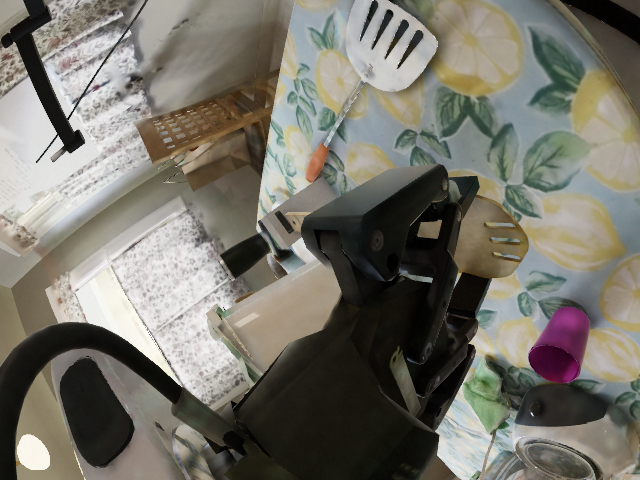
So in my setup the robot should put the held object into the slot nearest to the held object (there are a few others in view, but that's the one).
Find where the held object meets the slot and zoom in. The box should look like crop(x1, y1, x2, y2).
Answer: crop(240, 170, 340, 270)
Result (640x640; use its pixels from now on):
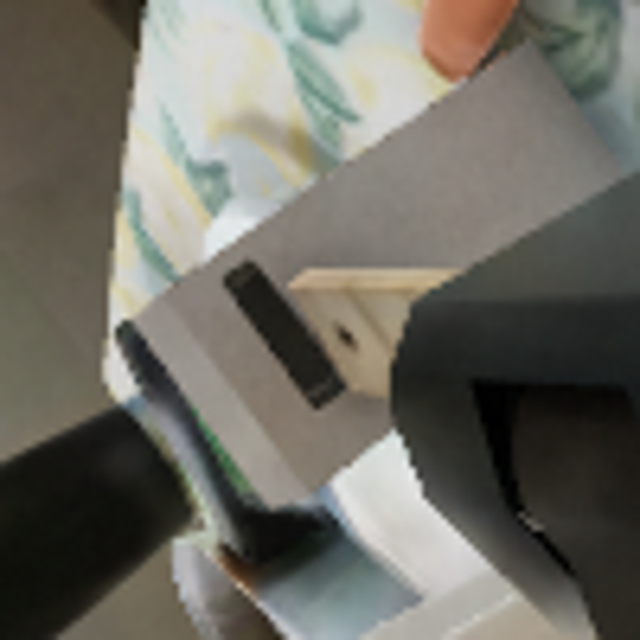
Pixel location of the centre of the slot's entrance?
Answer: (284, 333)
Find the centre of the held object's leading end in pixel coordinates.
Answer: (330, 330)
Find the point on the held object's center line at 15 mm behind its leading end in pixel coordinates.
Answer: (365, 333)
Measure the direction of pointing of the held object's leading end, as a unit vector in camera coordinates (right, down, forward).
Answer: [-0.53, -0.09, 0.84]
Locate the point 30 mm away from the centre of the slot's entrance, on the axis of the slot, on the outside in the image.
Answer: (325, 306)
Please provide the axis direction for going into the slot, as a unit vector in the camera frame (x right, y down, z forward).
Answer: [-0.37, 0.11, 0.92]
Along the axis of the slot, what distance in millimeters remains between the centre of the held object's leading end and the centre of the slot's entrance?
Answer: Hard to tell at this size: about 0 to 36 mm. A closer look would help.
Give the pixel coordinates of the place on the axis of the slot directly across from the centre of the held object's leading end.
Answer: (292, 328)
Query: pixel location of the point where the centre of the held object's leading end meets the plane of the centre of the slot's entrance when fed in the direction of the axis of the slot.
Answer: (321, 335)
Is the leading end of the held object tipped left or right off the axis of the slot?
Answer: Left
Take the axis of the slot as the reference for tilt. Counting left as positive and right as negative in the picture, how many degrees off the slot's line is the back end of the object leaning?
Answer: -11°
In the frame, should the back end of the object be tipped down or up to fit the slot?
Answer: up
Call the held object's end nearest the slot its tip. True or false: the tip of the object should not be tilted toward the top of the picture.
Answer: True
